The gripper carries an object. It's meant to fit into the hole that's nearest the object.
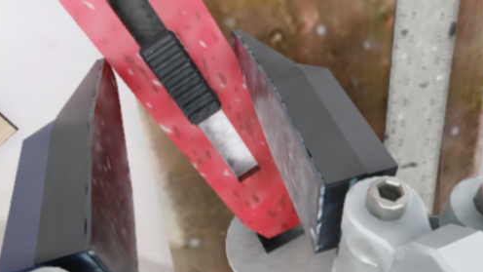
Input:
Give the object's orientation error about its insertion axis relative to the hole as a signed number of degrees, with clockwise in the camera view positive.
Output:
4°
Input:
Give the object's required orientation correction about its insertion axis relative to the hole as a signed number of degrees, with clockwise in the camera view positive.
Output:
-4°
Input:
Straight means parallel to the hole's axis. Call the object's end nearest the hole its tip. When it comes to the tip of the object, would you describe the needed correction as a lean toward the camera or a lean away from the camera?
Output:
Away
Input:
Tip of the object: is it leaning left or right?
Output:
Right.
